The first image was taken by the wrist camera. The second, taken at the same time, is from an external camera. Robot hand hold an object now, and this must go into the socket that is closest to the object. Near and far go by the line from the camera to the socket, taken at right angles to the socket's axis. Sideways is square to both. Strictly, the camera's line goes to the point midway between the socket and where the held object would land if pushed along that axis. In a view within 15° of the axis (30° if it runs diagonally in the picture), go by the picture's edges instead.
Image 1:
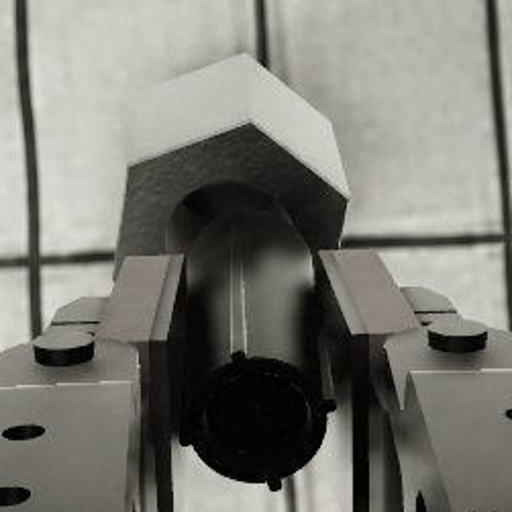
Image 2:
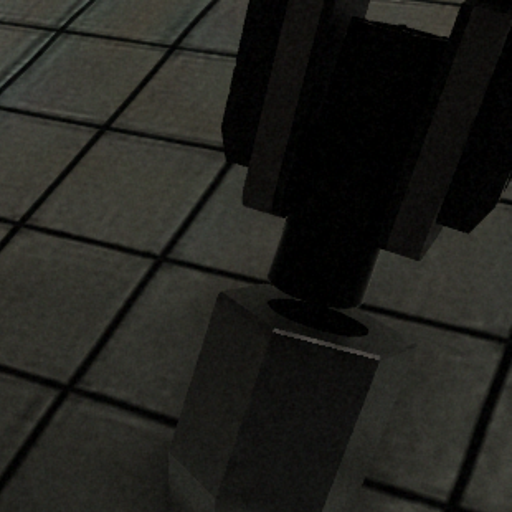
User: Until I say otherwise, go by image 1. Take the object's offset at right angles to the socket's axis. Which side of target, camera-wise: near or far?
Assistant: Far.
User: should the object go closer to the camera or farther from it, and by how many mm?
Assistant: closer to the camera, 2.4 mm
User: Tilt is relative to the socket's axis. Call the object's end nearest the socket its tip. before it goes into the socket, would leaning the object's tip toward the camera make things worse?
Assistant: no
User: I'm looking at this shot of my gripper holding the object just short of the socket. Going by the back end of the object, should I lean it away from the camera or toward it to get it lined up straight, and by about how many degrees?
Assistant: Away from the camera, 5°
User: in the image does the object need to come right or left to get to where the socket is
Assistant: left
